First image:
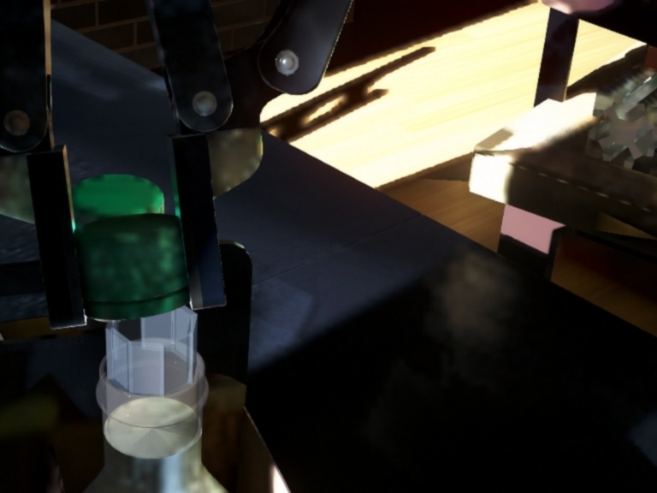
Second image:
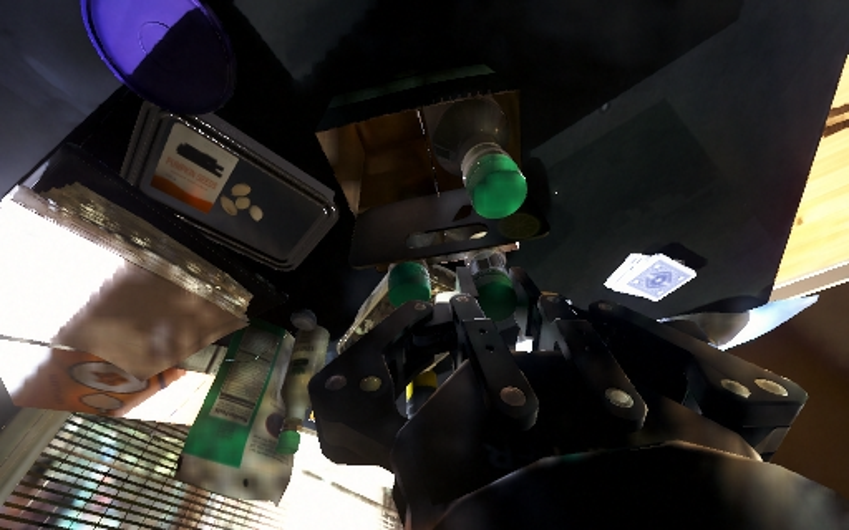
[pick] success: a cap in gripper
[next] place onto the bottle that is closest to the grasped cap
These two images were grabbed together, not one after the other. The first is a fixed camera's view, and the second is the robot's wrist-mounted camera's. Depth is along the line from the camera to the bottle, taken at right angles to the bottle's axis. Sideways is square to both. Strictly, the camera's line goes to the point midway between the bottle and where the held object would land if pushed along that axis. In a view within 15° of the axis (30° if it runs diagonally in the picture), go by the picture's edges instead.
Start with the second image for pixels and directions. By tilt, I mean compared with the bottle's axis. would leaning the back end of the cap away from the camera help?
yes

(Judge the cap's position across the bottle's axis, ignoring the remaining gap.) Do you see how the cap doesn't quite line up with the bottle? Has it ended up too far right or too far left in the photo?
It's ended up too far left.
